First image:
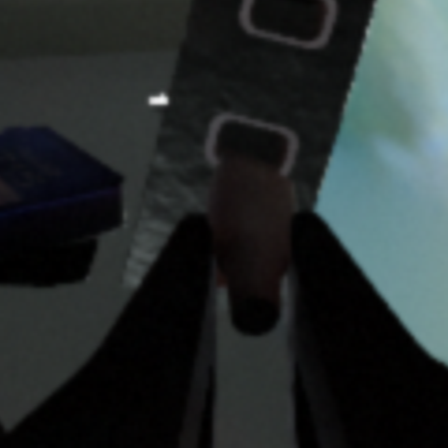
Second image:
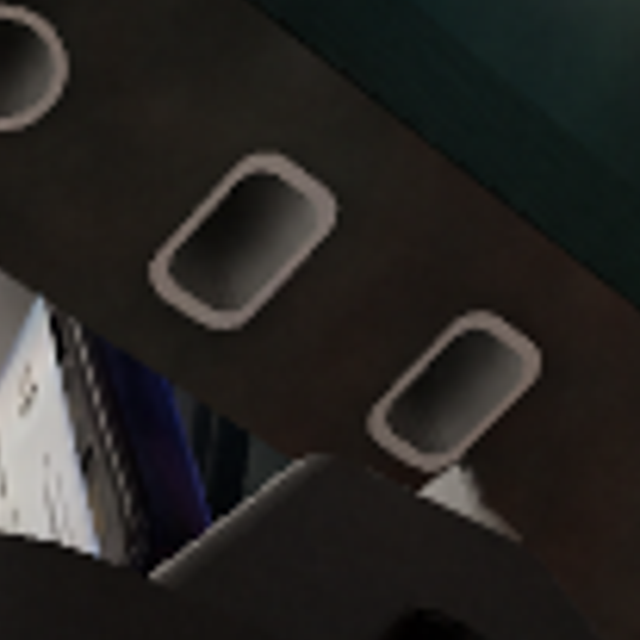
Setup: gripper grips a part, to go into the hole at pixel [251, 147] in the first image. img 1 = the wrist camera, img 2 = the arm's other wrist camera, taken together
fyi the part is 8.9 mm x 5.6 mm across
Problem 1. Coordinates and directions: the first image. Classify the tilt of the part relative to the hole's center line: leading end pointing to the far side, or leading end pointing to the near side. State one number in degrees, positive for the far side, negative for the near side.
-1
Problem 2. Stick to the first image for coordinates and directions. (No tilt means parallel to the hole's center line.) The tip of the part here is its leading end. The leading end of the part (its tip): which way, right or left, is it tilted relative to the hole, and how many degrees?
Left, 5°
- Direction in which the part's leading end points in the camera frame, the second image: [-0.21, -0.67, 0.71]
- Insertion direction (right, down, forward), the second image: [-0.28, -0.61, 0.74]
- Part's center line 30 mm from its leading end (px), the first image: [254, 304]
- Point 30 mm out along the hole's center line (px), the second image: [358, 513]
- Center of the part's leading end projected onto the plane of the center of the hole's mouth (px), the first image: [263, 95]
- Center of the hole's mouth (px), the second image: [243, 242]
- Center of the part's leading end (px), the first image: [250, 163]
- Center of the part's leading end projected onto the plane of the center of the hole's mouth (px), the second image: [333, 301]
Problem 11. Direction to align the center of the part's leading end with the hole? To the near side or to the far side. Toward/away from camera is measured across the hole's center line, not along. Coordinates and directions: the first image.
Far side
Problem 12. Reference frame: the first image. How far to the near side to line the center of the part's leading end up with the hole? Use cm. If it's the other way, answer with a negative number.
-0.77
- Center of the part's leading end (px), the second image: [423, 497]
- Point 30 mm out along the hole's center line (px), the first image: [229, 251]
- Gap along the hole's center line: 2.25 cm
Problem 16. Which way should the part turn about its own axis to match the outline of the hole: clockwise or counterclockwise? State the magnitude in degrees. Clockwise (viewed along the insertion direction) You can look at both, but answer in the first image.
Counterclockwise, 9 degrees
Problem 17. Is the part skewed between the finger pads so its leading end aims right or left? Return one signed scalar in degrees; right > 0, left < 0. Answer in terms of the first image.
0
